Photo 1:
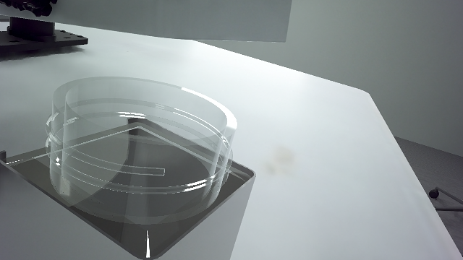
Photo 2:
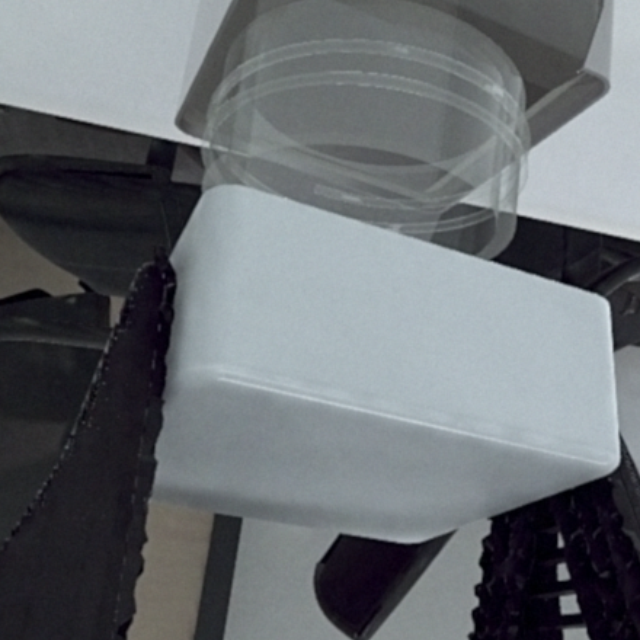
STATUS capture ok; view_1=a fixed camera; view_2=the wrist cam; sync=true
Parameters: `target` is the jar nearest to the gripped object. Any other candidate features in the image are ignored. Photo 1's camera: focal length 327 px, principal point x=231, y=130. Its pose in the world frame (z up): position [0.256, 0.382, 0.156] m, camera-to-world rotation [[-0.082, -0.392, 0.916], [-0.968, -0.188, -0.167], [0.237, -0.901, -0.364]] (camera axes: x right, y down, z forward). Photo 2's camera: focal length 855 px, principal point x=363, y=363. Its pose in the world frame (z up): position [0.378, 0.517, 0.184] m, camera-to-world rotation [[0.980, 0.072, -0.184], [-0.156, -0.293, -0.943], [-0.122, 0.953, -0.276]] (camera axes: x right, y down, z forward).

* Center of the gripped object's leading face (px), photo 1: x=152, y=29
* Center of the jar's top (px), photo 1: x=152, y=104
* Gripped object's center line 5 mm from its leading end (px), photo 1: x=153, y=9
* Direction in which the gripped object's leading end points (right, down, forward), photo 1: [-0.11, 0.95, 0.30]
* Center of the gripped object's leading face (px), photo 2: x=343, y=332
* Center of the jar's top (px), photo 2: x=358, y=217
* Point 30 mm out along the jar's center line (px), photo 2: x=334, y=390
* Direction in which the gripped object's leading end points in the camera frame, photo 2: [0.05, -0.91, 0.41]
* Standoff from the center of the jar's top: 21.3 mm
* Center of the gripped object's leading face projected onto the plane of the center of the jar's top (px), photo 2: x=360, y=209
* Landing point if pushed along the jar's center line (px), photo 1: x=141, y=101
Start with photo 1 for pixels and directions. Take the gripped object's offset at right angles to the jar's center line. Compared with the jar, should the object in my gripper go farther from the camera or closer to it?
It should go closer to the camera.
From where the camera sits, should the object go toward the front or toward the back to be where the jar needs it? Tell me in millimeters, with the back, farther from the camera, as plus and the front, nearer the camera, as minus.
-1.2 mm
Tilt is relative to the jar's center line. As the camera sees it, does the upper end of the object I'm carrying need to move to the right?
Yes
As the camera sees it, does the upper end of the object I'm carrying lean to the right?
No
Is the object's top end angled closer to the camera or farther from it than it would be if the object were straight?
It's angled farther from the camera.
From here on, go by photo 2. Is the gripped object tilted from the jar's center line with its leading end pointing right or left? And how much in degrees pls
Left, 3°
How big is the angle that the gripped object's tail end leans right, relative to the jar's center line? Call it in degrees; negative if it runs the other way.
3
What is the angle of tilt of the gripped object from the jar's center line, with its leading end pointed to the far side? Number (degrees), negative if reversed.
8
